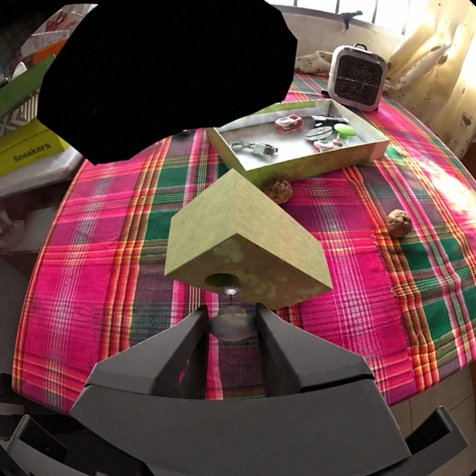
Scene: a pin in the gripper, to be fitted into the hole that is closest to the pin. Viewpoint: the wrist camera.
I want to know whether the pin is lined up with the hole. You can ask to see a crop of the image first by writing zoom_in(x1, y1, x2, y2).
zoom_in(190, 260, 290, 360)
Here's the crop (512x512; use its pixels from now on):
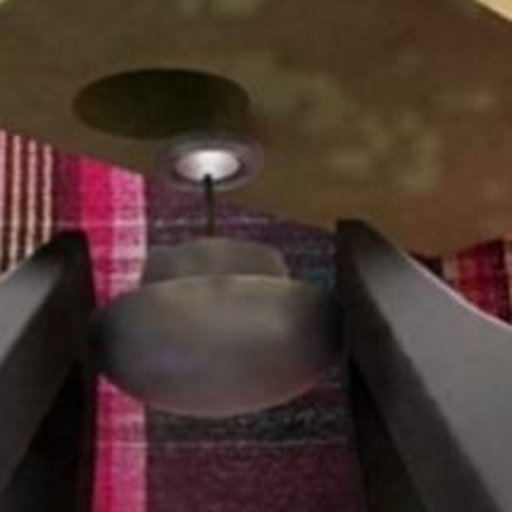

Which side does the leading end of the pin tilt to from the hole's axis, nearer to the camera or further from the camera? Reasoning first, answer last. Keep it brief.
Leading end at (206, 148)
30 mm back along its center line: (221, 408)
If it were straight, that would be at (220, 412)
The difference has a component of 3.6 px nearer to the camera
At about 1.46 px/mm, that's 3.6 / 1.46 = 2.5 mm
Its rear end leans asin(2.5 / 30) = 5° that way, so its leading end points further from the camera
Final answer: further

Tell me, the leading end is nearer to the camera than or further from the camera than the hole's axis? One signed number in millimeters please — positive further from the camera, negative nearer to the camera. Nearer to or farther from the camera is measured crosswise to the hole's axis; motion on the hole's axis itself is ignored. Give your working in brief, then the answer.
Leading end at (206, 148), hole at (161, 106)
Gap along the axis ≈ 2.6 mm
Pushed straight in, it lands at (205, 127)
Its miss has a component of 21.9 px further from the camera
Scale that way ≈ 3.54 px/mm
Offset = 21.9 / 3.54 = 6.2 mm
Final answer: 6.2

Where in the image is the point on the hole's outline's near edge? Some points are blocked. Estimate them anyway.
(158, 68)

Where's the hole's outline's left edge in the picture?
(72, 109)

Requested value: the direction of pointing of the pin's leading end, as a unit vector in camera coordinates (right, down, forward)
[-0.06, -0.78, 0.63]

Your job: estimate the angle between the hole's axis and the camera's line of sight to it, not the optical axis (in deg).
66

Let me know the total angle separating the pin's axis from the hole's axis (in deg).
5
